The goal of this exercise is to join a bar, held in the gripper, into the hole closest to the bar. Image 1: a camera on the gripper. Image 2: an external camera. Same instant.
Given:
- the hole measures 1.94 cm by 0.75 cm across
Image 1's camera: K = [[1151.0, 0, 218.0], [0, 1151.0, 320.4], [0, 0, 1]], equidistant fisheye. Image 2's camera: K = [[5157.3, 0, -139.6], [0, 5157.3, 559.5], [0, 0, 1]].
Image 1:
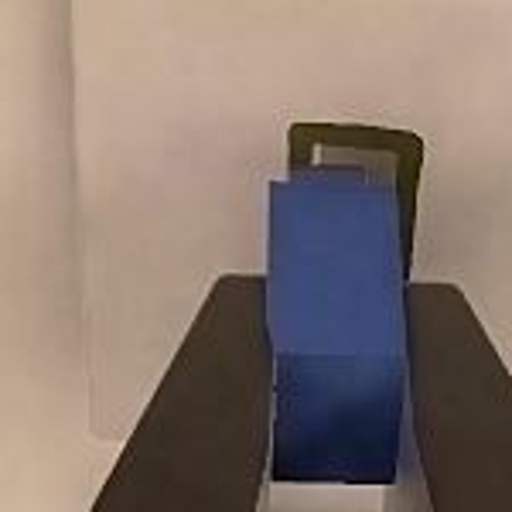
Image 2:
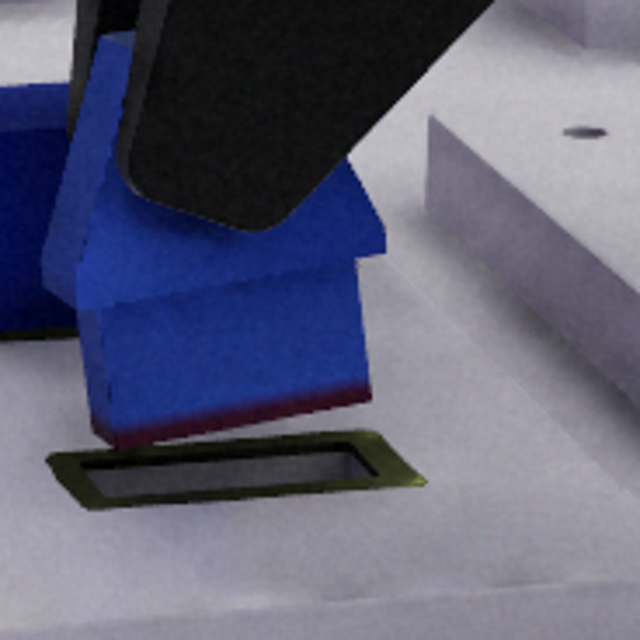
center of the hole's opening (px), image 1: [348, 248]
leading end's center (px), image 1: [323, 265]
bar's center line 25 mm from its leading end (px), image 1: [334, 409]
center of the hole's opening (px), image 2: [228, 469]
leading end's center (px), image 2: [231, 416]
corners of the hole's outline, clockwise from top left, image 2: [75, 461], [350, 440], [383, 476], [103, 498]
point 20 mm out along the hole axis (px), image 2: [235, 184]
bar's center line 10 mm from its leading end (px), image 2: [213, 271]
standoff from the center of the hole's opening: 4 mm
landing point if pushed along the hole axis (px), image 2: [229, 478]
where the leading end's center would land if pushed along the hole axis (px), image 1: [328, 242]
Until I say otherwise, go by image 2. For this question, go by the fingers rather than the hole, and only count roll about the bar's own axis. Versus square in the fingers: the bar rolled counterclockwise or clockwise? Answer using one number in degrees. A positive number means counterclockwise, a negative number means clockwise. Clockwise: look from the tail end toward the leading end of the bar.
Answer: 2
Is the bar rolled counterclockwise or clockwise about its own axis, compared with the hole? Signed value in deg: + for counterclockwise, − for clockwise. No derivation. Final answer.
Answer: 3
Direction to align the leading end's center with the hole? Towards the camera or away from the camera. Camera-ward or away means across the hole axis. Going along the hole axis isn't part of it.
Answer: away
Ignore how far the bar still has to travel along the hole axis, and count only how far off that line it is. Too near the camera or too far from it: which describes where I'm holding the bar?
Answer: Too near the camera.
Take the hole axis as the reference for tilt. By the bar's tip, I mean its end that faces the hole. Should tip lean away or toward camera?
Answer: away
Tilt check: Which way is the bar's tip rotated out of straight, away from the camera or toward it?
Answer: The tip is rotated 5° toward the camera.
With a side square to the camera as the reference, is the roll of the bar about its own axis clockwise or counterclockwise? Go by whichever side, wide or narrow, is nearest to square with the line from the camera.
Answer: counterclockwise
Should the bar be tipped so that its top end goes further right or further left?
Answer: right
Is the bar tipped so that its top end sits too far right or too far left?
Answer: left
